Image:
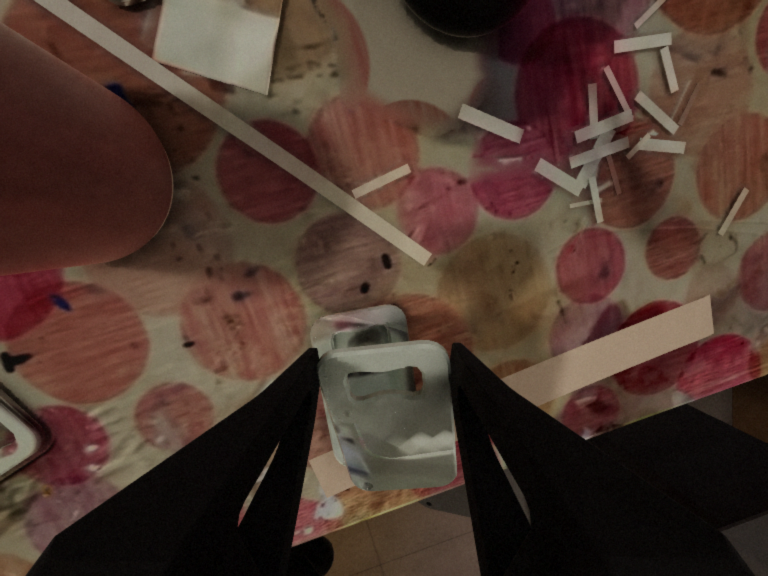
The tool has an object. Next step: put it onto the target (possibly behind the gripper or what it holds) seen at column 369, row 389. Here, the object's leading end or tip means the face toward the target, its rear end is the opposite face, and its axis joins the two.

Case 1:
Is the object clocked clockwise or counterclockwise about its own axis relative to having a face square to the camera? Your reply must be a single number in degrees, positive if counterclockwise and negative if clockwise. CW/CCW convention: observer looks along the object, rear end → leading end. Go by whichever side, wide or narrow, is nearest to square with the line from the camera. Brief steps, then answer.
Across its leading end, its midline runs from x=336, y=426 to x=452, y=417
Square to the camera, that would run from x=335, y=421 to x=452, y=422
So it's rolled about 7° counterclockwise
Final answer: 7
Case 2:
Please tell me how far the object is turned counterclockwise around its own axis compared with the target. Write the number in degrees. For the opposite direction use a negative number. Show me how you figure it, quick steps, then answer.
Across its leading end, its midline runs from x=336, y=426 to x=452, y=417
Matched to the target, that would run from x=336, y=425 to x=452, y=417
So it's rolled about 1° counterclockwise
Final answer: 1
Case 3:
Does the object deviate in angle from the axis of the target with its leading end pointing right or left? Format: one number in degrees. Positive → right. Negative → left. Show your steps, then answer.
Leading end at x=393, y=421
10 mm back along its center line: x=394, y=443
If it were straight, that would be at x=398, y=437
The difference has a component of 5.8 px left
At about 2.58 px/mm, that's 5.8 / 2.58 = 2.2 mm
Its rear end leans asin(2.2 / 10) = 13° that way, so its leading end points right
Final answer: 13
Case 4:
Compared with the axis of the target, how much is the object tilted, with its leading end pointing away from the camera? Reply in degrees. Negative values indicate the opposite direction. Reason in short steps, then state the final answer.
If it were straight, the object would be seen about 34° from end-on
It's seen about 51° from end-on
Its rear end leans 51 - 34 = 17° away from the camera, so its leading end points towards the camera
Final answer: -17
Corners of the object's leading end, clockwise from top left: x=312, y=349, x=447, y=335, x=456, y=477, x=355, y=484
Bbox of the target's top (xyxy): [312, 308, 422, 464]
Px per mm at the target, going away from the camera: 1.8
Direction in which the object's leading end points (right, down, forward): [0.02, -0.47, 0.88]
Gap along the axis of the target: 32.7 mm
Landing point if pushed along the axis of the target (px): x=382, y=385
